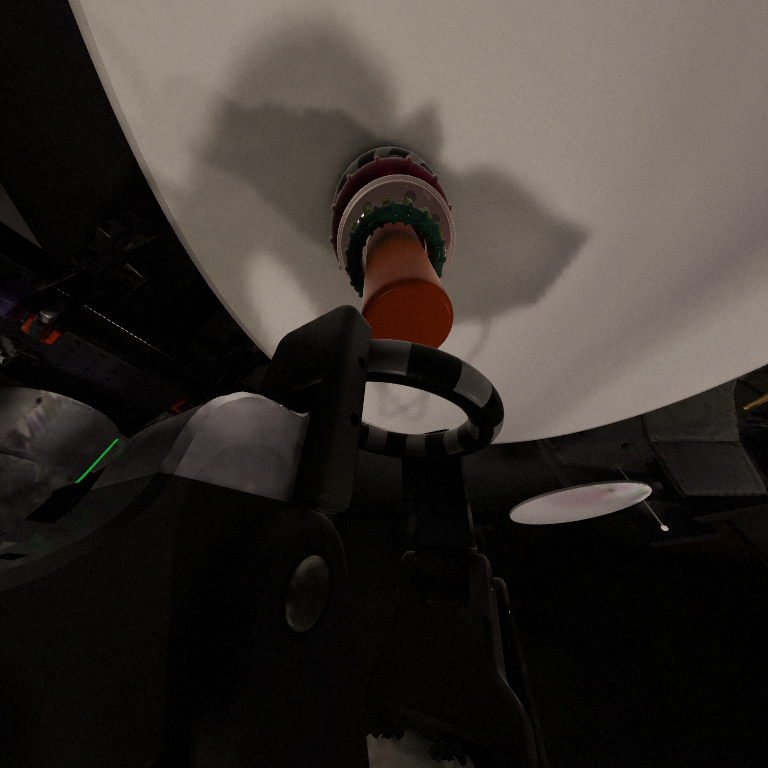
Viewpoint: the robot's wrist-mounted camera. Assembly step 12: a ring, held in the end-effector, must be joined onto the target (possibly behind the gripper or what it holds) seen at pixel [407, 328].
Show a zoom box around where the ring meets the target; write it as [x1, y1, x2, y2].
[260, 170, 570, 480]
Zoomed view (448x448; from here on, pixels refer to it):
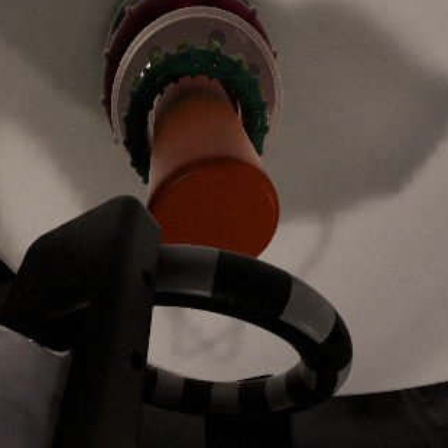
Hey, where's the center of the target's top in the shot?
[213, 229]
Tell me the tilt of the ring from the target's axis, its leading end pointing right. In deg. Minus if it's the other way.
14
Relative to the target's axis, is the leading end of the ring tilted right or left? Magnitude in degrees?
Right, 14°
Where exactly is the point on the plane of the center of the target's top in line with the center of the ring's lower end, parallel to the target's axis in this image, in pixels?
[187, 232]
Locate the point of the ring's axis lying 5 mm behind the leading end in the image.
[193, 355]
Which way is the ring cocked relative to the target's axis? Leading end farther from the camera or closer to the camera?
Closer
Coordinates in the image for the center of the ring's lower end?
[196, 334]
